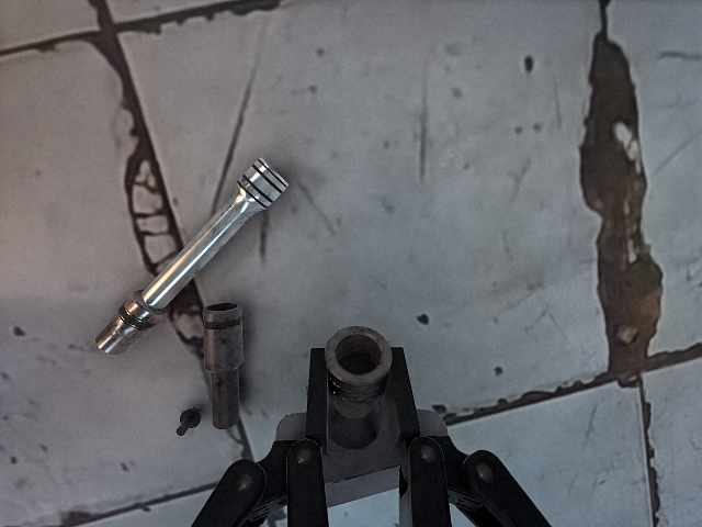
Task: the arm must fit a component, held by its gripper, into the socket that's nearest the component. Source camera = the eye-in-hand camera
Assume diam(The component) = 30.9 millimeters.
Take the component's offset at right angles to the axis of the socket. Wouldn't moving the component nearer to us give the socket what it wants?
Yes

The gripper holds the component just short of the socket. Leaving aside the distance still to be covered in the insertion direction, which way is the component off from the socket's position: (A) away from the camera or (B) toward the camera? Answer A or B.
A

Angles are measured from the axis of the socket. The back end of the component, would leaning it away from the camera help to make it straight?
Yes

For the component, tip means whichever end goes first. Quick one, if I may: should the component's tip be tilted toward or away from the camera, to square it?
Toward
